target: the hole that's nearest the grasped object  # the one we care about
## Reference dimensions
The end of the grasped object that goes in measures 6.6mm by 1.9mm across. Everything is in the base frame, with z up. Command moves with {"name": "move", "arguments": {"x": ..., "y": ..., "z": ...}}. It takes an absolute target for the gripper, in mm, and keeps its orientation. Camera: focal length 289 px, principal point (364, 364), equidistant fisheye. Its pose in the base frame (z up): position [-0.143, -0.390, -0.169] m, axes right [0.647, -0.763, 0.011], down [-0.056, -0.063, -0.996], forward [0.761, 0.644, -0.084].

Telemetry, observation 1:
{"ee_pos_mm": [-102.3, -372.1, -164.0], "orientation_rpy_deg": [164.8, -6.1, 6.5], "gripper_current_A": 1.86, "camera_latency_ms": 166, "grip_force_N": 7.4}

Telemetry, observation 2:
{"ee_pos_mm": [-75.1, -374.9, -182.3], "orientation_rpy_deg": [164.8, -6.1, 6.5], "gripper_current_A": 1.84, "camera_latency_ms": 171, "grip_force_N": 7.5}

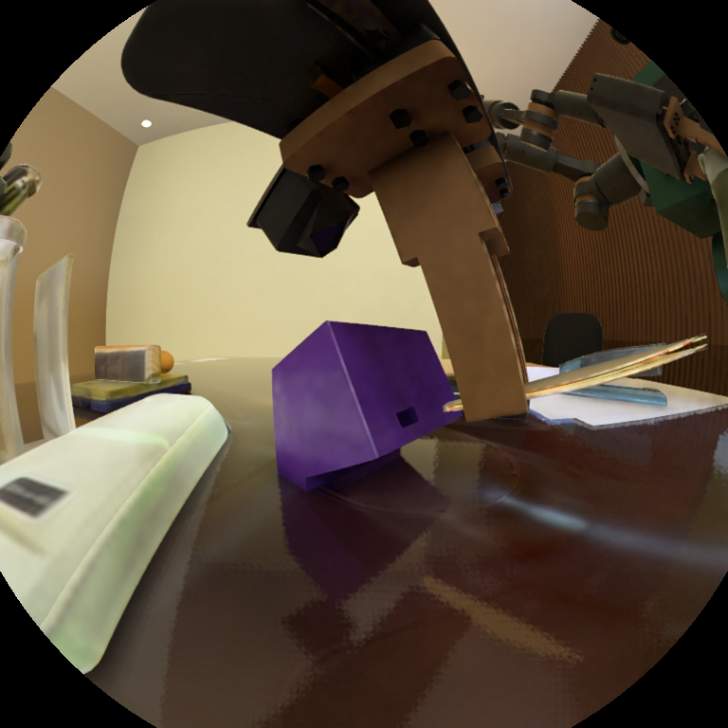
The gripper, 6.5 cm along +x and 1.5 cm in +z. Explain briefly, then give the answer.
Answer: Now at [-75.1, -374.9, -182.3]
Move by [65.0, 0.0, 15.0]
x: -75.1 + 65.0 = -10.1
y: -374.9 + 0.0 = -374.9
z: -182.3 + 15.0 = -167.3
So: {"name": "move", "arguments": {"x": -10.1, "y": -374.9, "z": -167.3}}

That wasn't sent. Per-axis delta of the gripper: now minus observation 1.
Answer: [27.2, -2.8, -18.3]

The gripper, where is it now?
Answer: [-75.1, -374.9, -182.3]

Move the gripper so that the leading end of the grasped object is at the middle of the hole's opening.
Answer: {"name": "move", "arguments": {"x": -74.8, "y": -363.1, "z": -186.9}}
